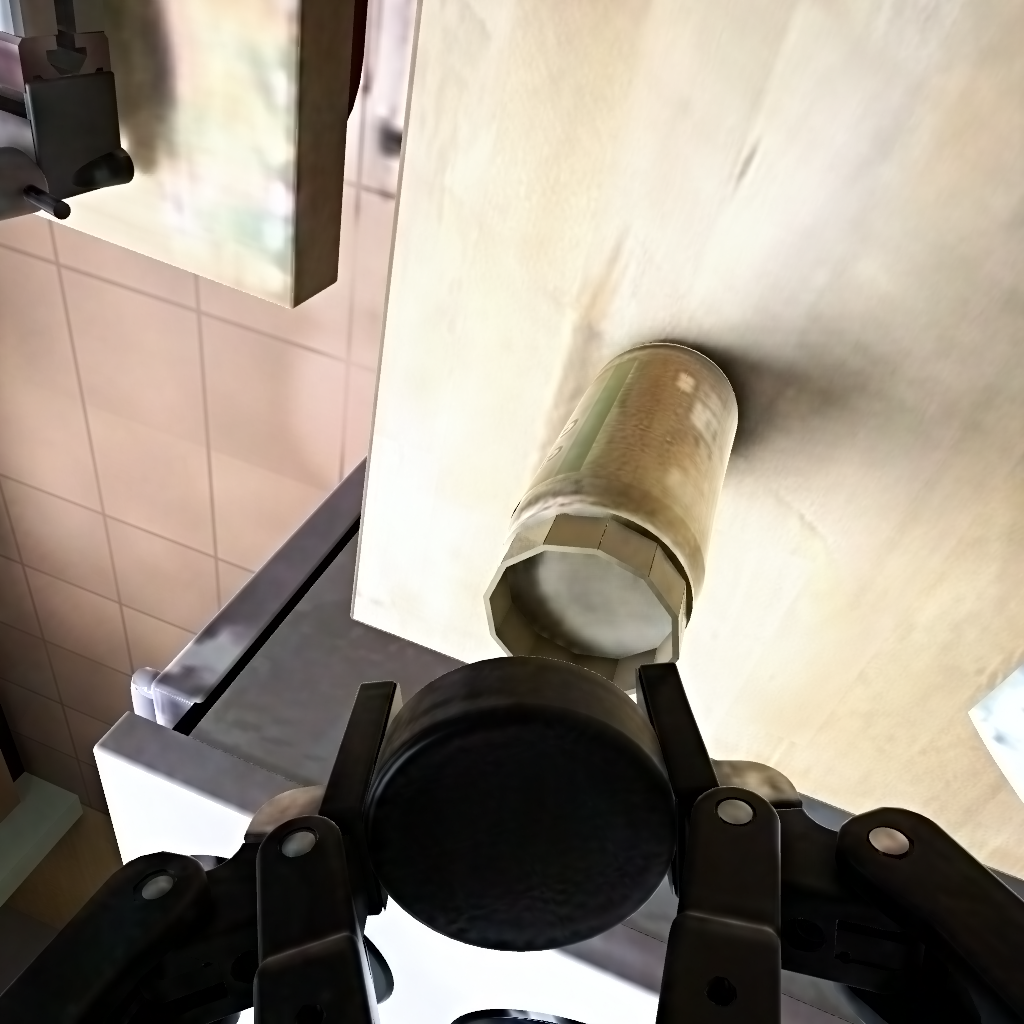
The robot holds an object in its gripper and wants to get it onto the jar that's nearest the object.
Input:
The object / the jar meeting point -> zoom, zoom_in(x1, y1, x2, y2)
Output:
zoom_in(300, 450, 860, 1010)
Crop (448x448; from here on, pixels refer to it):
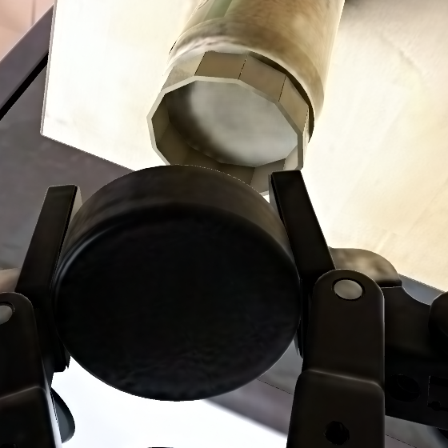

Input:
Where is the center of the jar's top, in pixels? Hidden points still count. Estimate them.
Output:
(222,141)

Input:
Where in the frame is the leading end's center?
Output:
(176,260)

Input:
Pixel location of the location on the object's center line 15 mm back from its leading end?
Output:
(176,313)

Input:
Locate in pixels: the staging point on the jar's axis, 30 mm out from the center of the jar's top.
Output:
(190,229)

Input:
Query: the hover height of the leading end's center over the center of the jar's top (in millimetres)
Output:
39 mm

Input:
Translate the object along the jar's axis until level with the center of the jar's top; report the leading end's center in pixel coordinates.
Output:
(220,140)

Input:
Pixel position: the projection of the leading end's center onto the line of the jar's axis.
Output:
(178,262)

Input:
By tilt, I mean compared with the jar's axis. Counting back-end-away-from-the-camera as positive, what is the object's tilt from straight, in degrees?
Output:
-18 degrees

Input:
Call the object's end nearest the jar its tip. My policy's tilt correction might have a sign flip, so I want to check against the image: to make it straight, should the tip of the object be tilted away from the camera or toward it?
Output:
The tip should be tilted toward the camera.

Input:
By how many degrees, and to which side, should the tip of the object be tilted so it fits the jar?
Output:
14° to the right

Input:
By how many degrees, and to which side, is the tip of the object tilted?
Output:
14° to the left

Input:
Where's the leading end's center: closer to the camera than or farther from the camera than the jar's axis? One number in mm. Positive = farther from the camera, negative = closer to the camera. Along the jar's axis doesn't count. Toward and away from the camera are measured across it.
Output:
0

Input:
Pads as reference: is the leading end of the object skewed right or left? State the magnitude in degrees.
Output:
0°
